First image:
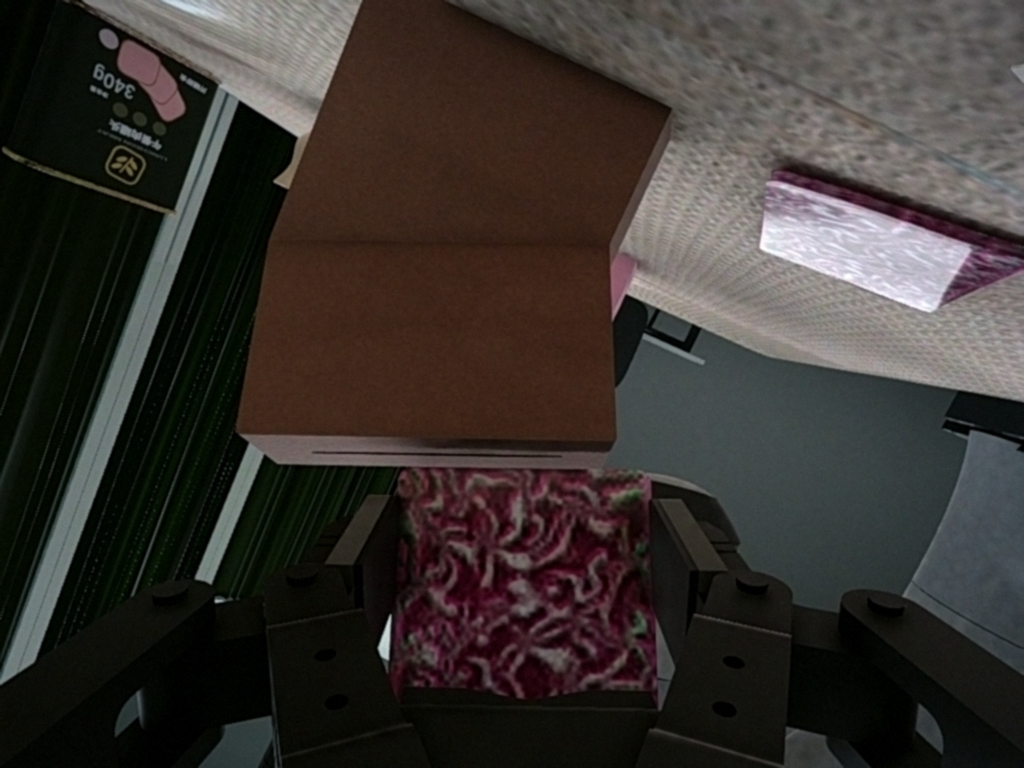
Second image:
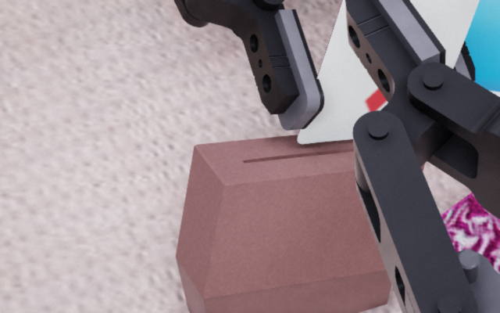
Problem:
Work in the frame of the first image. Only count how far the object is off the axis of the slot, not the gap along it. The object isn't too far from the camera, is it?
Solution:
No, it isn't.
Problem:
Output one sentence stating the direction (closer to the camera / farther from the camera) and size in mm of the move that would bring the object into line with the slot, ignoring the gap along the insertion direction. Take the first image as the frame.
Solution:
Move it 3.2 mm farther from the camera.
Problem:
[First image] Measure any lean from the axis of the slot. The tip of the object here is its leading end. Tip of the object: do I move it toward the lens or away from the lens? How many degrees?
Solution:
Away from the lens, 7°
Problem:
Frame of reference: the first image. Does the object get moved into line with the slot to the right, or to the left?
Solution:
left
